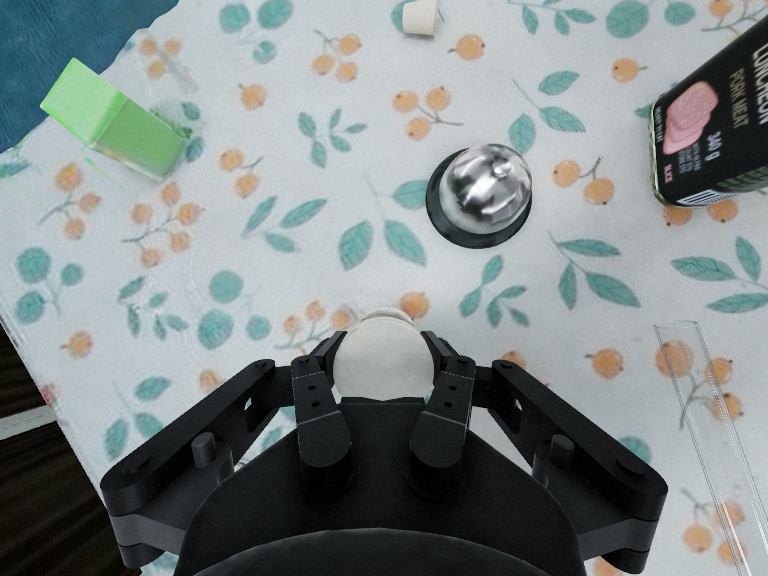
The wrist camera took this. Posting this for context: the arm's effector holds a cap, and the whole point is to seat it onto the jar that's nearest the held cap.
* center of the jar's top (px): (382, 350)
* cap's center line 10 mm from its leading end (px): (383, 369)
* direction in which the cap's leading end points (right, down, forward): [0.01, -0.08, 1.00]
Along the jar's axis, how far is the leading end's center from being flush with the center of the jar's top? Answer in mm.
Hard to tell when looking along the axis: probably 0 to 12 mm. A look from the side would help.
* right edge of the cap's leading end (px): (430, 362)
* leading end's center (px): (383, 362)
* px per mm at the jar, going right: 1.6
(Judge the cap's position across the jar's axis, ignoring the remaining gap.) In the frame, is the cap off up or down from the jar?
down
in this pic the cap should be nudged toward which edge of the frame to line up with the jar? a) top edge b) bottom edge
a
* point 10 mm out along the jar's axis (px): (381, 354)
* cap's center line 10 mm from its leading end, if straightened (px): (382, 367)
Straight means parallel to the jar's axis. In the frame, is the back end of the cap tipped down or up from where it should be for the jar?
down
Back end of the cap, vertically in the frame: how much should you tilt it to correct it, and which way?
7.4°, up
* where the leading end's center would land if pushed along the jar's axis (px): (384, 360)
